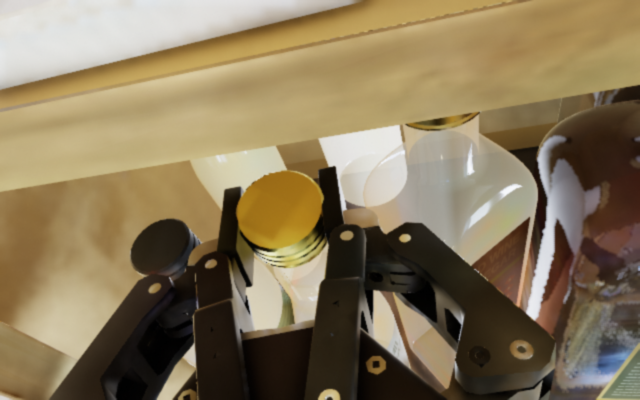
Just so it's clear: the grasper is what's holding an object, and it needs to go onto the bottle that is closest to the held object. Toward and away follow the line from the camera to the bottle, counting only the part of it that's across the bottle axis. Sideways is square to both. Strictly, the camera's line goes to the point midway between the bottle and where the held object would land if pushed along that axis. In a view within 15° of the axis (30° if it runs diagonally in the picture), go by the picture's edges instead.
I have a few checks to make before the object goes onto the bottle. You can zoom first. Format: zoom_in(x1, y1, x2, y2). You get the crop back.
zoom_in(210, 160, 370, 320)
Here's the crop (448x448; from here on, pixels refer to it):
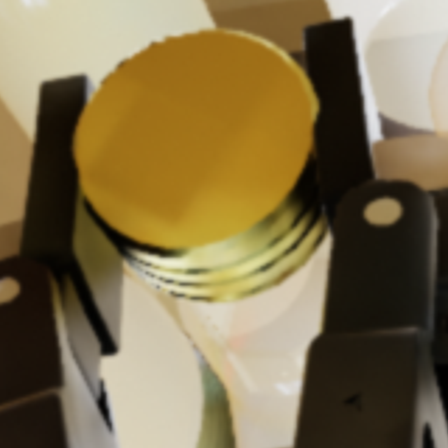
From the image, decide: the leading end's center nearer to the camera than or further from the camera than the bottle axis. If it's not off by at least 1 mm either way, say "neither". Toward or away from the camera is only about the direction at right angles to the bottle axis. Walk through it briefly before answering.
Leading end at (224, 190), bottle at (274, 276)
Gap along the axis ≈ 22.6 mm
Pushed straight on, it lands at (267, 268)
Its miss has a component of 10.7 px further from the camera
Scale that way ≈ 5.31 px/mm
Offset = 10.7 / 5.31 = 2.0 mm
=> Further
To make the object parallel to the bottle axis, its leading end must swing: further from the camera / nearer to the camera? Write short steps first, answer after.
If it were straight, the object would be seen about 38° from end-on
It's seen about 29° from end-on
Its top leans 38 - 29 = 9° nearer to the camera, so its leading end points further from the camera
=> Nearer
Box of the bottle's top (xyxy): [176, 190, 375, 370]
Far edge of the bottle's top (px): (234, 204)
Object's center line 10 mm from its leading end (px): (207, 160)
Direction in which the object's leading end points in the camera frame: [0.18, 0.47, 0.87]
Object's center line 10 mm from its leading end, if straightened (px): (202, 151)
